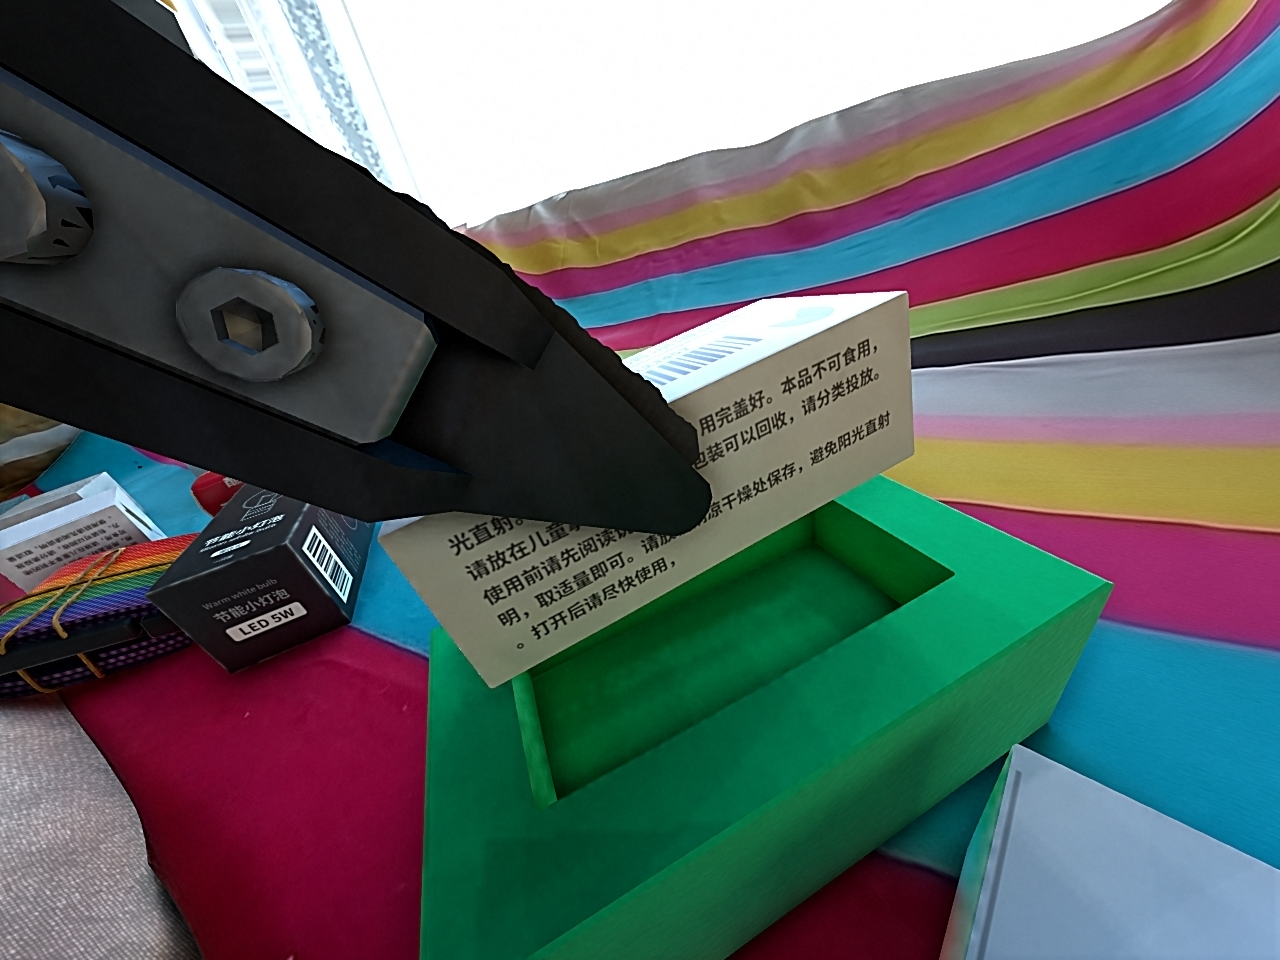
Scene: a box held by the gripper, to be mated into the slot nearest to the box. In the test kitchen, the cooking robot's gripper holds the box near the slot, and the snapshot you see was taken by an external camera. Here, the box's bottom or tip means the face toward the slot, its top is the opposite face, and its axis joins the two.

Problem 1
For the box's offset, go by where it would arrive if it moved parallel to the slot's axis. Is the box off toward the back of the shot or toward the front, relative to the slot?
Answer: Toward the back
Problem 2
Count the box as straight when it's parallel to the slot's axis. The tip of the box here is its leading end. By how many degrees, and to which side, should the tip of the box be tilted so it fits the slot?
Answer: 7° to the left
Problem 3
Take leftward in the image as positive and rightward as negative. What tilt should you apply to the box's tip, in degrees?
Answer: 7°
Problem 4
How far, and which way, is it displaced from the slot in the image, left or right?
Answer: 4 mm left
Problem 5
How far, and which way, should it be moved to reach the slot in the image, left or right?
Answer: 4 mm right
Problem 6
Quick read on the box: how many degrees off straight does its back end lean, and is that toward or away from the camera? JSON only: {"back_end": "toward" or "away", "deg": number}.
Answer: {"back_end": "away", "deg": 3}
